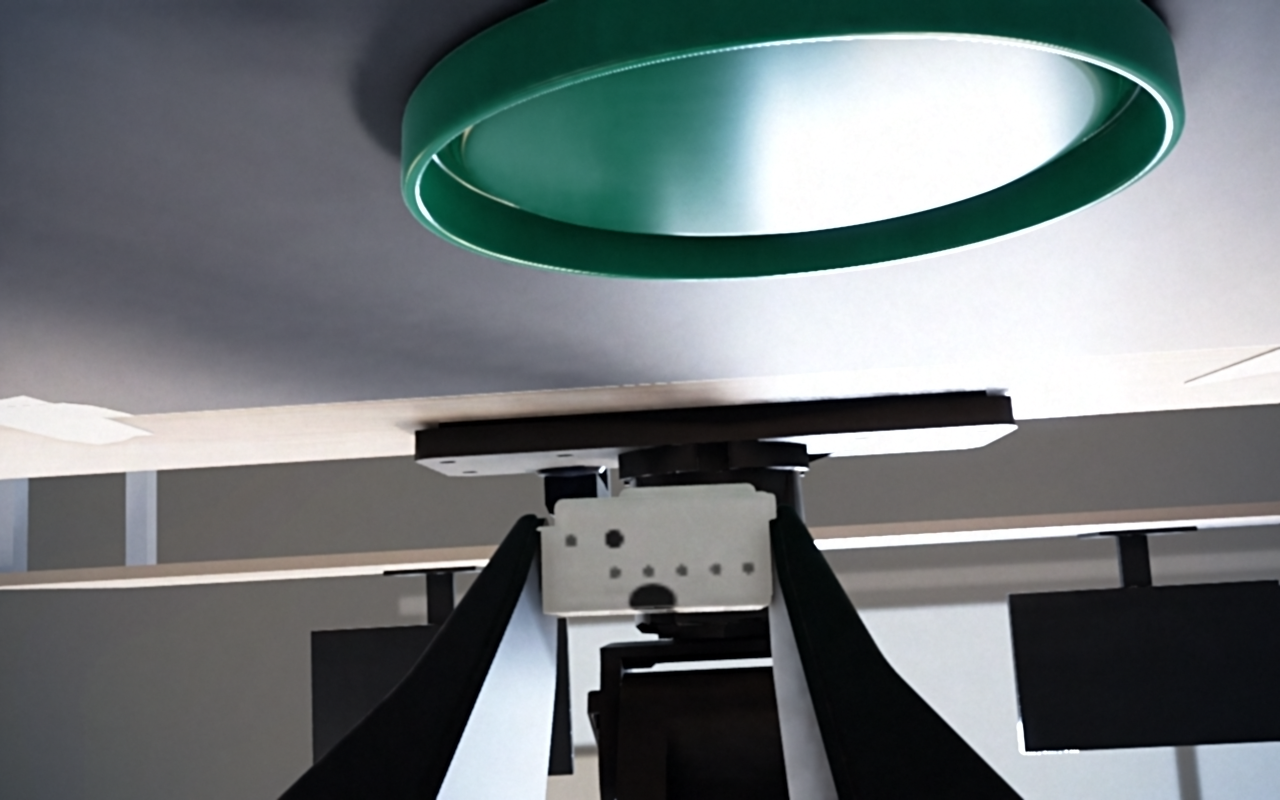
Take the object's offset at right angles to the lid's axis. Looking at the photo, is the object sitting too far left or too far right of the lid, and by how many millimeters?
Too far left, 15.7 mm
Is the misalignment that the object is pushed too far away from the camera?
No
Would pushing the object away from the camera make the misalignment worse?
No
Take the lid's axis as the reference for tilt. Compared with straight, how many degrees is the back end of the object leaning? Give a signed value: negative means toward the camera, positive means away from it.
-2°
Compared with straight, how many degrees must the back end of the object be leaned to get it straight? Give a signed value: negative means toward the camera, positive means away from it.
+2°
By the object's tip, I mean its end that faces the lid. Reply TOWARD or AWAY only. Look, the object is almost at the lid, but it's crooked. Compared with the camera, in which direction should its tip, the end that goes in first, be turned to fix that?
TOWARD
